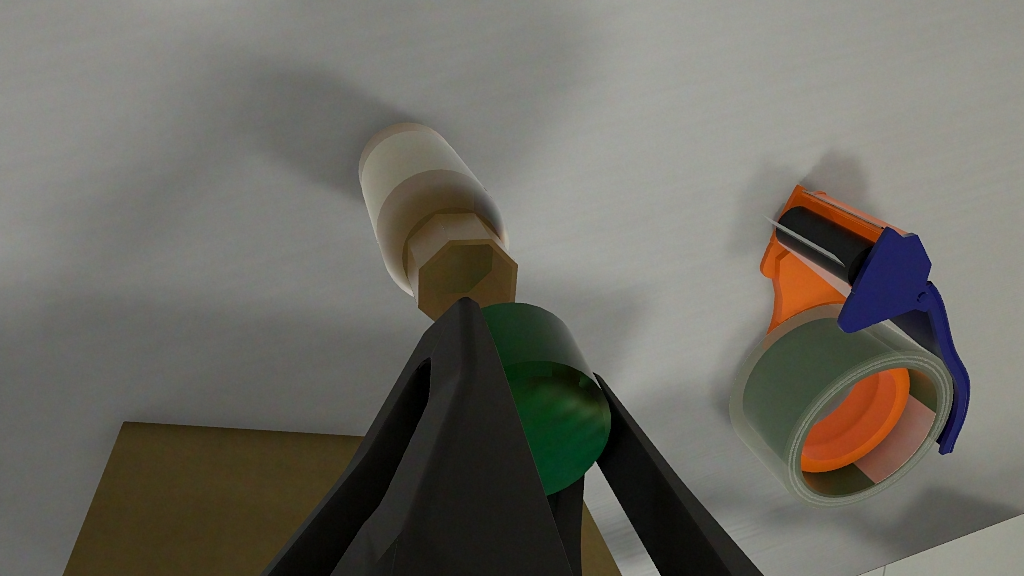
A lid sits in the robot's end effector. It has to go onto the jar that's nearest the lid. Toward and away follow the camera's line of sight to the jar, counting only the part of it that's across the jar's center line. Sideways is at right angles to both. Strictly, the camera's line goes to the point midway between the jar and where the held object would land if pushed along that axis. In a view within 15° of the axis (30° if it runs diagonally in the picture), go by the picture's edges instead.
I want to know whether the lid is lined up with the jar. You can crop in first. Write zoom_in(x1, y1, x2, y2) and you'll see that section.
zoom_in(290, 120, 660, 490)
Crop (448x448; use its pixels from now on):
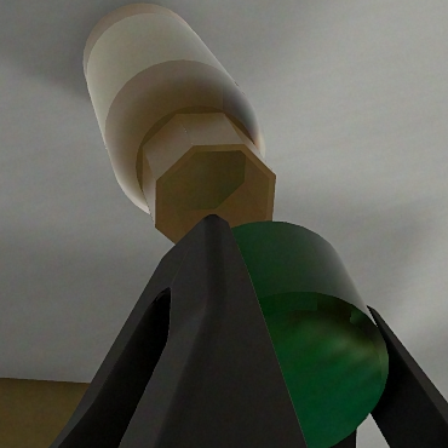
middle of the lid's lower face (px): (263, 301)
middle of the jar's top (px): (216, 202)
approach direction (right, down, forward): [-0.27, -0.44, 0.86]
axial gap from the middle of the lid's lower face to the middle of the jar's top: 31.2 mm
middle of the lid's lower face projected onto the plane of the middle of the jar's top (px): (223, 219)

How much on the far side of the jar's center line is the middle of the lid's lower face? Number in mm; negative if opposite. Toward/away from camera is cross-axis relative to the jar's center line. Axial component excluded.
4.5

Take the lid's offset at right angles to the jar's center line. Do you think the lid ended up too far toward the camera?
No

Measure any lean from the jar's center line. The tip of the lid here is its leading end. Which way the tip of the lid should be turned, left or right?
It should be turned to the left.

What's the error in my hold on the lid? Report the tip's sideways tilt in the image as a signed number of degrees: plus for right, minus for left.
5°
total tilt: 5 deg
